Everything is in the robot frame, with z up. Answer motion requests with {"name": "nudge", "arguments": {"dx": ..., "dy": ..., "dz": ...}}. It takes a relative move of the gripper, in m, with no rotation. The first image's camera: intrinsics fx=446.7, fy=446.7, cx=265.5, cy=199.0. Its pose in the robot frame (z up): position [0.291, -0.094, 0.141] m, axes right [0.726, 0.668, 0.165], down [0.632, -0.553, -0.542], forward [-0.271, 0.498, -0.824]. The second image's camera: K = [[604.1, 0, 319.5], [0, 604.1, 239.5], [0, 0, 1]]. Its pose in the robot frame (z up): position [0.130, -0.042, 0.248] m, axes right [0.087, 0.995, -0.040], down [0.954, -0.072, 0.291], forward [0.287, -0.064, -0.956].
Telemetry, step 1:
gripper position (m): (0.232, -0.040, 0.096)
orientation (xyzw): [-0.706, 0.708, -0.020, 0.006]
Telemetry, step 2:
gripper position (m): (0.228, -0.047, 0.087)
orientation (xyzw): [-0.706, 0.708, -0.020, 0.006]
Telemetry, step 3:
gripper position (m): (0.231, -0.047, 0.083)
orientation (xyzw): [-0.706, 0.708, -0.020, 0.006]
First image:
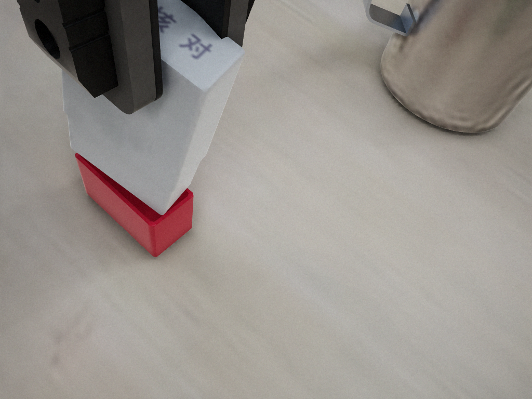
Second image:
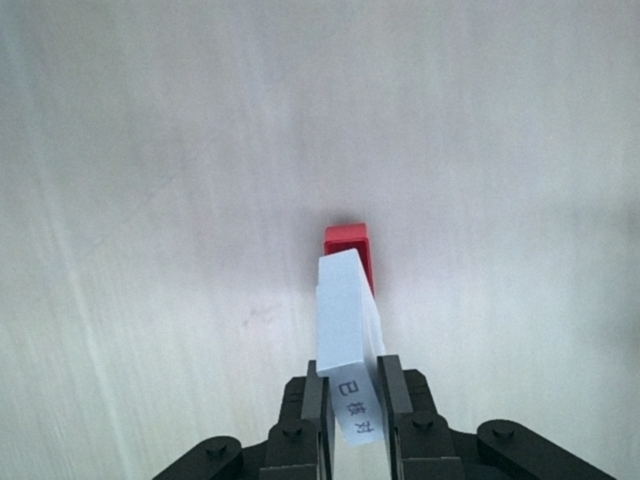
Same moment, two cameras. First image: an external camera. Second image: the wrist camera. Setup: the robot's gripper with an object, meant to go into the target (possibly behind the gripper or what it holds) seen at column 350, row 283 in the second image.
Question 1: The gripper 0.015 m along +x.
{"name": "nudge", "arguments": {"dx": 0.015, "dy": 0.000, "dz": 0.000}}
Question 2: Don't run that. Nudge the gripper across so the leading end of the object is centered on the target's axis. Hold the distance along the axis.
{"name": "nudge", "arguments": {"dx": 0.000, "dy": 0.000, "dz": 0.000}}
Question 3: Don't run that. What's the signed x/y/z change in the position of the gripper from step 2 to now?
(0.003, 0.000, -0.004)
